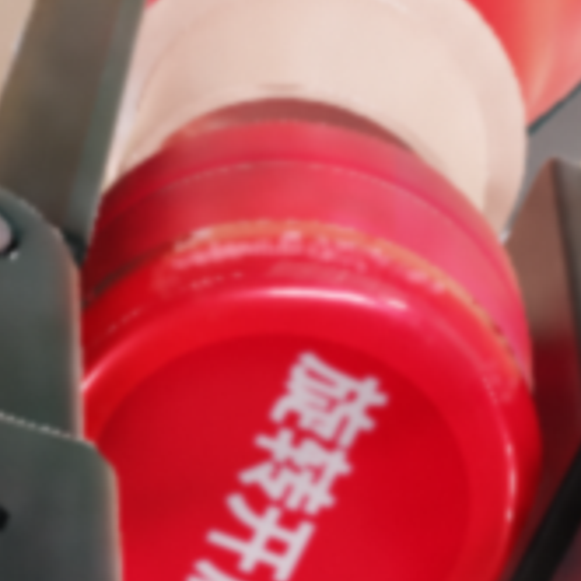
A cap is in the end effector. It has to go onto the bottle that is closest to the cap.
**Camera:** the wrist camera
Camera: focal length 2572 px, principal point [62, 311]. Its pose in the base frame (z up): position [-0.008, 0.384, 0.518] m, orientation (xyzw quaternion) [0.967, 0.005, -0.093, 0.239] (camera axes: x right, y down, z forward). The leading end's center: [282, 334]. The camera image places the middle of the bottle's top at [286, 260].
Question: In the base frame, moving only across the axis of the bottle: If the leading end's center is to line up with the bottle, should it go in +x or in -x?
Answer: -x
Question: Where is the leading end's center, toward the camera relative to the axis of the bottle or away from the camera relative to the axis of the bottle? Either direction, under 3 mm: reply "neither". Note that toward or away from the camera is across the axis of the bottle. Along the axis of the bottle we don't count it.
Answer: neither
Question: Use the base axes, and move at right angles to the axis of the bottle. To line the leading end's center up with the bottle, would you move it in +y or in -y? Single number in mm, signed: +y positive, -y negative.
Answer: 0.5
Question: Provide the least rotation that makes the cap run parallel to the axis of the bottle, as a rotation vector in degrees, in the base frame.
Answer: [1, -5, 0]
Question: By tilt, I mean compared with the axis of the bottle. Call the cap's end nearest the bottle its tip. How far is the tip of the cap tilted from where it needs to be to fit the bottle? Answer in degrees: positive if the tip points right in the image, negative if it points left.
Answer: -5°
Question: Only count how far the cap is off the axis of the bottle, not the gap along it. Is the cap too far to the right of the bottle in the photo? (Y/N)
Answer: Y
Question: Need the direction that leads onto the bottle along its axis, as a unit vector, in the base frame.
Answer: [0.00, 0.00, -1.00]
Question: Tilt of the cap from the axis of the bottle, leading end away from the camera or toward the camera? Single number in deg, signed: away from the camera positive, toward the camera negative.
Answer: 2
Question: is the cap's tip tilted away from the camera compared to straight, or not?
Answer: yes
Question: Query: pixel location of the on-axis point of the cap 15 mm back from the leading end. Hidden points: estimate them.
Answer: [278, 462]
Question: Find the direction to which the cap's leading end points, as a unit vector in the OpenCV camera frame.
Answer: [0.09, -0.45, 0.89]
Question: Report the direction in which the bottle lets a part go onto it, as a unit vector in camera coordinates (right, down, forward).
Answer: [0.18, -0.46, 0.87]
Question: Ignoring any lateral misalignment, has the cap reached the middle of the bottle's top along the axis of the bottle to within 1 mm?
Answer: no
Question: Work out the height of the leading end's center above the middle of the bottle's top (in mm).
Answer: 8.8 mm
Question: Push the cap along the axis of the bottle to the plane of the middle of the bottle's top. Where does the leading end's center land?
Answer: [298, 268]
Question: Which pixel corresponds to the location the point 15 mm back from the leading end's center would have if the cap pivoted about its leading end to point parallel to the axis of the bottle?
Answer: [252, 464]
